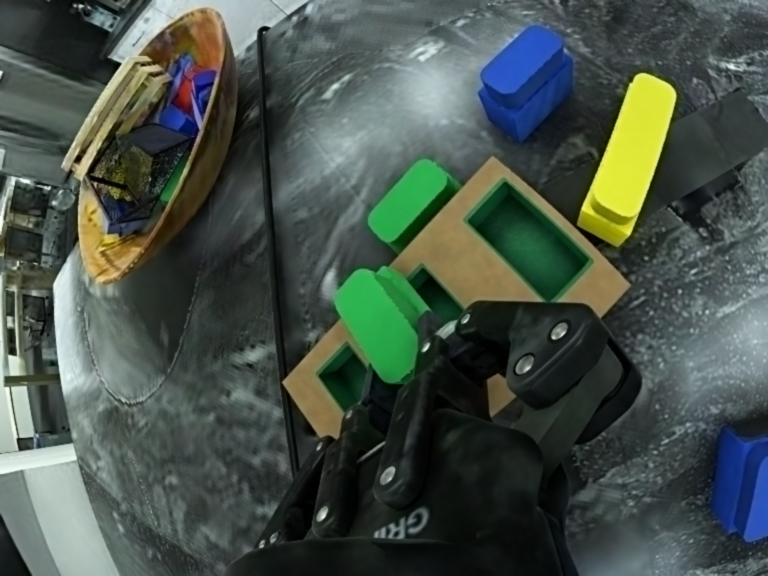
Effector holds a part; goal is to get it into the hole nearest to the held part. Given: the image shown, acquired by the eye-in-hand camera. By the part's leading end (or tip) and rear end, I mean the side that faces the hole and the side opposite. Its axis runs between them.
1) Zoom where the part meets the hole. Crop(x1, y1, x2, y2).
crop(320, 130, 580, 390)
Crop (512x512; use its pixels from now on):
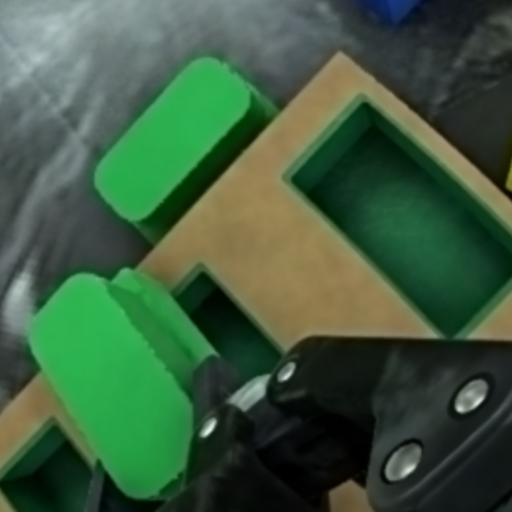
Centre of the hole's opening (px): [236, 388]
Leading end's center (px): [181, 395]
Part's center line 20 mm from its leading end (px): [143, 387]
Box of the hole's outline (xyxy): [129, 269, 353, 508]
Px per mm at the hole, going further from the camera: 3.3
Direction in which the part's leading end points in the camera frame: [0.55, 0.19, 0.81]
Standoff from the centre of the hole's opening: 10.2 mm
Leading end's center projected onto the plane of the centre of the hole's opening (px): [194, 393]
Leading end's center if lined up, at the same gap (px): [225, 389]

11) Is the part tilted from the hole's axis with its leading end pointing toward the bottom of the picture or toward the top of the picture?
Down

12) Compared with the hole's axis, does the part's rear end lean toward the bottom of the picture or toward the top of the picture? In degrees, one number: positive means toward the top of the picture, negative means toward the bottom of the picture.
+9

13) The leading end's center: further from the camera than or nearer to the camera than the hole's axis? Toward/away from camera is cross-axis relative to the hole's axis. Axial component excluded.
Further

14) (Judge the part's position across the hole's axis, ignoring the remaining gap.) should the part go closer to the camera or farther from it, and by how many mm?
closer to the camera, 12.9 mm

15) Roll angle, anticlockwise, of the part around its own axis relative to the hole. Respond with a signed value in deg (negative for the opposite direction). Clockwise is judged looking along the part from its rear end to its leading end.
0

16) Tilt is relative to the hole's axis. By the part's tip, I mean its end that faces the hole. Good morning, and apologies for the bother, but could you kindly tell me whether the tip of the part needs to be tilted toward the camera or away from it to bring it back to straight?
Away

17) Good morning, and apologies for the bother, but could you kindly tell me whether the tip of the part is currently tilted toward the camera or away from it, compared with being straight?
Toward
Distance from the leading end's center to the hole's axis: 12.9 mm
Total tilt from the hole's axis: 11°
